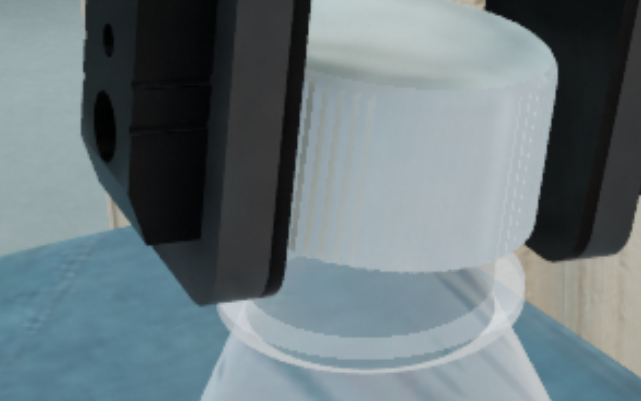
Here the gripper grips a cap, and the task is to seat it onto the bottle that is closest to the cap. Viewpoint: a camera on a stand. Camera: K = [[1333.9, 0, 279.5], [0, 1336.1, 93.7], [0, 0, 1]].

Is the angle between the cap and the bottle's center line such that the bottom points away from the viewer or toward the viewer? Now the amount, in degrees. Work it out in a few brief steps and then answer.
Bottom at [371, 198]
10 mm back along its center line: [383, 106]
If it were straight, that would be at [368, 106]
The difference has a component of 0.9 px away from the viewer
At about 3.7 px/mm, that's 0.9 / 3.7 = 0.2 mm
Its top leans asin(0.2 / 10) = 1° that way, so its bottom points toward the viewer
Answer: 1 degree toward
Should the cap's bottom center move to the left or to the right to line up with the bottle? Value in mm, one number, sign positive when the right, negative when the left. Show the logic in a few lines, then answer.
Bottom at [371, 198], bottle at [368, 271]
Gap along the axis ≈ 8.3 mm
Pushed straight on, it lands at [373, 270]
Its miss has a component of 5.3 px to the right
Scale that way ≈ 9.65 px/mm
Offset = 5.3 / 9.65 = 0.5 mm
Answer: -0.5
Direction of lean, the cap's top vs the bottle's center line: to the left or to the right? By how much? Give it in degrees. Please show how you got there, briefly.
Bottom at [371, 198]
10 mm back along its center line: [383, 106]
If it were straight, that would be at [368, 106]
The difference has a component of 14.9 px to the right
At about 10.12 px/mm, that's 14.9 / 10.12 = 1.5 mm
Its top leans asin(1.5 / 10) = 9° that way, so its bottom points to the left
Answer: 9 degrees right
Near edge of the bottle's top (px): [370, 355]
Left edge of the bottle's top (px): [214, 275]
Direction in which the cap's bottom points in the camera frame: [-0.10, 0.94, 0.34]
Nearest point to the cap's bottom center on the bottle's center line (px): [366, 199]
